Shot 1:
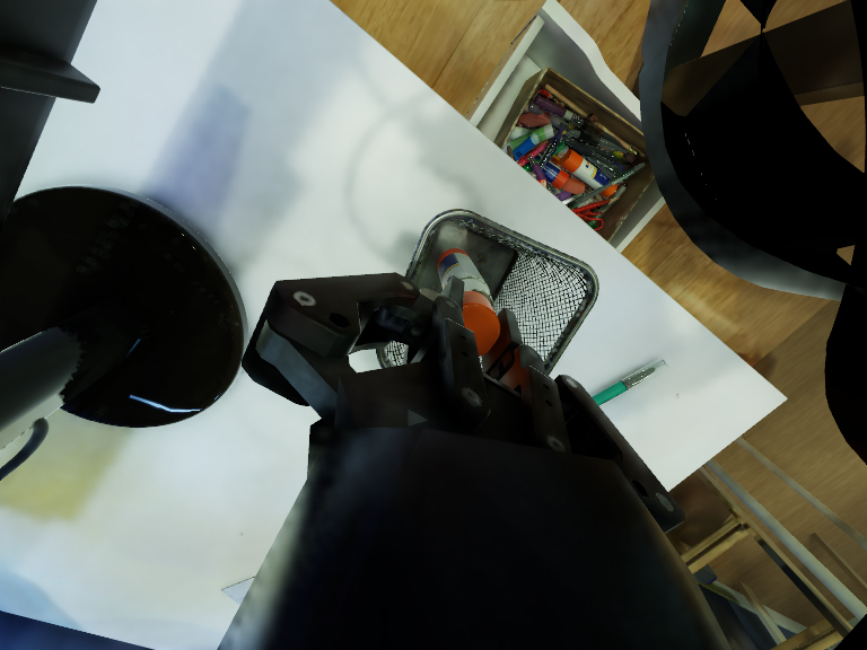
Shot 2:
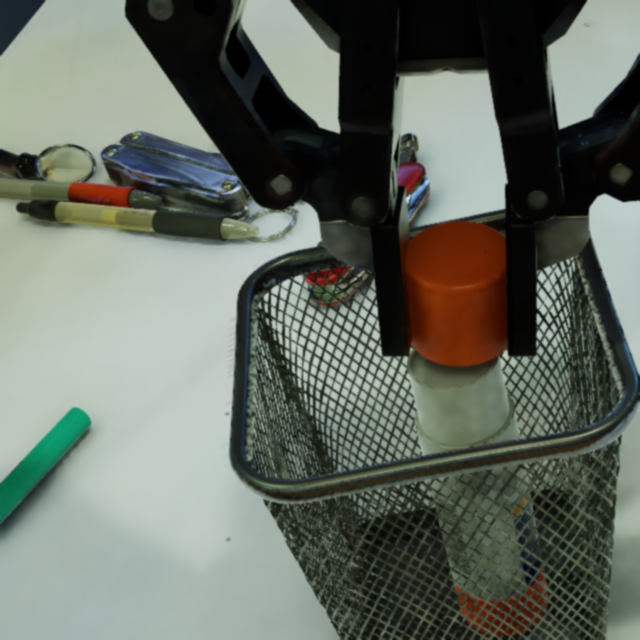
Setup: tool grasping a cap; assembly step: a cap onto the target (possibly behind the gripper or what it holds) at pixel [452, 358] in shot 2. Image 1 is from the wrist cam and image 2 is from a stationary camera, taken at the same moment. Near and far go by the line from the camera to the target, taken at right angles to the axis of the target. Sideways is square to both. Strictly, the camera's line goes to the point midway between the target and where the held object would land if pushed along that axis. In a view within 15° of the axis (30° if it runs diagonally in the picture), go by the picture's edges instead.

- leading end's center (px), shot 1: [467, 316]
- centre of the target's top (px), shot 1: [473, 309]
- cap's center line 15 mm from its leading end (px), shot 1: [469, 324]
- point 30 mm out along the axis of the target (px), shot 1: [483, 333]
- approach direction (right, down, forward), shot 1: [-0.06, -0.41, 0.91]
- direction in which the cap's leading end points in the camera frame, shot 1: [0.01, -0.31, 0.95]
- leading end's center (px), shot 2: [461, 329]
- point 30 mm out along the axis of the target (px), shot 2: [432, 265]
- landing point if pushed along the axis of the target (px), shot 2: [465, 350]
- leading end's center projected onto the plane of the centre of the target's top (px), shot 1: [465, 311]

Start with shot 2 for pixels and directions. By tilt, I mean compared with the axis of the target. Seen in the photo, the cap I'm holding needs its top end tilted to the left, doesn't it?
Yes

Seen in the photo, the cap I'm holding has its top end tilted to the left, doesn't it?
No

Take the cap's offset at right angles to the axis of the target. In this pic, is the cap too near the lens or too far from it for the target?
Too far

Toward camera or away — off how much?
2.2 mm away from the camera.

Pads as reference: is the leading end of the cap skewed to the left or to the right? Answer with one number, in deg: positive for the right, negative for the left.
0

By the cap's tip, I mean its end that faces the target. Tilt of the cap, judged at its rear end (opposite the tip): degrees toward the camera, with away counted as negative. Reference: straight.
4°
